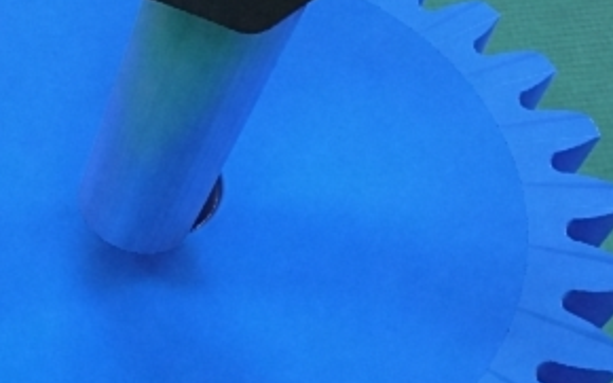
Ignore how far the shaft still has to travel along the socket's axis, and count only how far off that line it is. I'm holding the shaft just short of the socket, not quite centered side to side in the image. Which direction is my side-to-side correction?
Rightward.

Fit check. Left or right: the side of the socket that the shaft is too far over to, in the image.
Left

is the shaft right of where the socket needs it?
no

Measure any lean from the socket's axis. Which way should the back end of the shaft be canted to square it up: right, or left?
It should be canted left.

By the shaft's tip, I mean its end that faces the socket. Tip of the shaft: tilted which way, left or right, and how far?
12.5° to the left

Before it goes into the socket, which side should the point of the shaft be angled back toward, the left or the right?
It should be angled back toward the right.

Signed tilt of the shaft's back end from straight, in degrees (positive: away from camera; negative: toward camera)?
+3.5°

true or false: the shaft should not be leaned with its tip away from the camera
false

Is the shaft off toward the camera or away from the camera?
toward the camera
